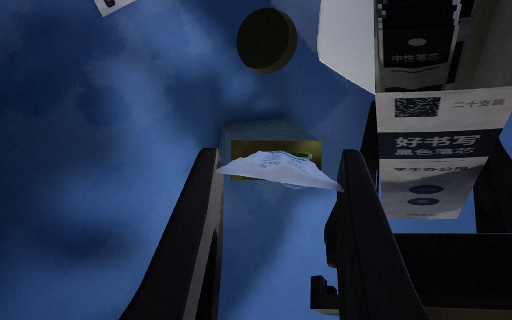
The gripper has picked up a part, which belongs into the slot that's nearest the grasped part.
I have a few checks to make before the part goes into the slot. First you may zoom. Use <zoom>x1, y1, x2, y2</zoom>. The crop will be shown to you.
<zoom>240, 110, 340, 210</zoom>
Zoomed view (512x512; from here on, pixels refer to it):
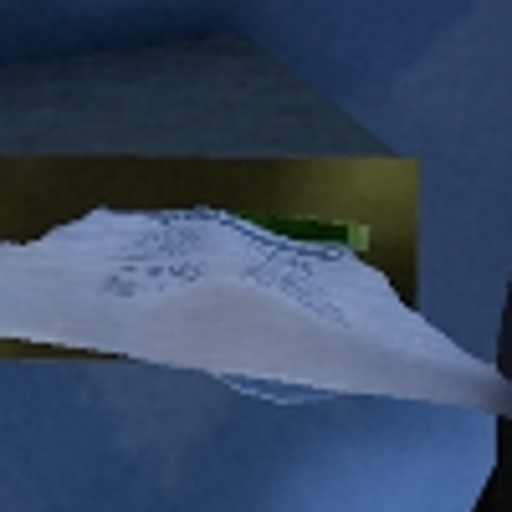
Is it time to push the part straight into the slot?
Yes. It's lined up and straight, so slide it straight in.
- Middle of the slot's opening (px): x=228, y=227
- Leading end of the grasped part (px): x=226, y=230
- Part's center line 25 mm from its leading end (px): x=225, y=237
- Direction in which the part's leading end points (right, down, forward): [0.06, -0.04, 1.00]
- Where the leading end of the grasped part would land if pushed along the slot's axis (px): x=223, y=224
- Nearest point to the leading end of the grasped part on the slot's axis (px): x=231, y=233
